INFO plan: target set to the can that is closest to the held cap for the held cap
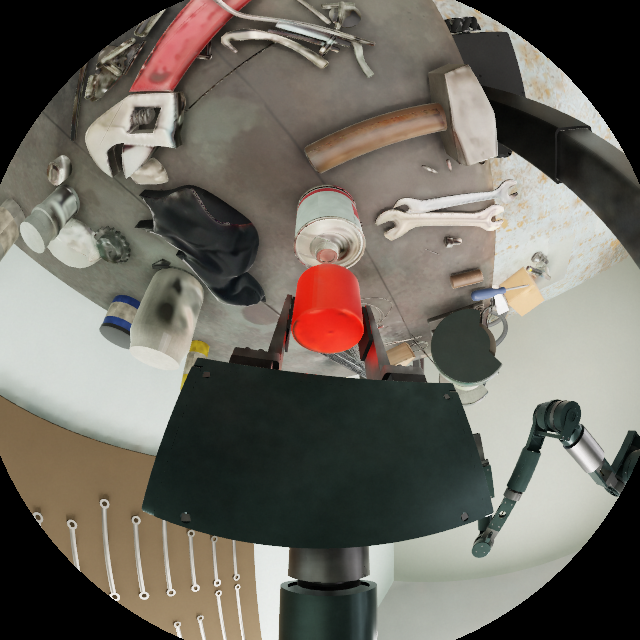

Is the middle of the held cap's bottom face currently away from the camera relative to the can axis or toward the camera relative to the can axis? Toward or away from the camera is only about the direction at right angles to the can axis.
away
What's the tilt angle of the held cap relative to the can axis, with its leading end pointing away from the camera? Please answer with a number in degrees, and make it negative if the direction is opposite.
+9
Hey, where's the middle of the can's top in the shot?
(327, 256)
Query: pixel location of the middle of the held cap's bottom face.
(328, 289)
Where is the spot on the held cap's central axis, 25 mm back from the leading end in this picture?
(327, 308)
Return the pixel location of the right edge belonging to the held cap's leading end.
(359, 288)
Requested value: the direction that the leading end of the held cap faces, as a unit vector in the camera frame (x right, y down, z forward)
[0.03, -0.74, 0.67]
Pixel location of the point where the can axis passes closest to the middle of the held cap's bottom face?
(328, 280)
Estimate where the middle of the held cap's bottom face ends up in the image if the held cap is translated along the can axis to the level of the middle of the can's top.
(326, 266)
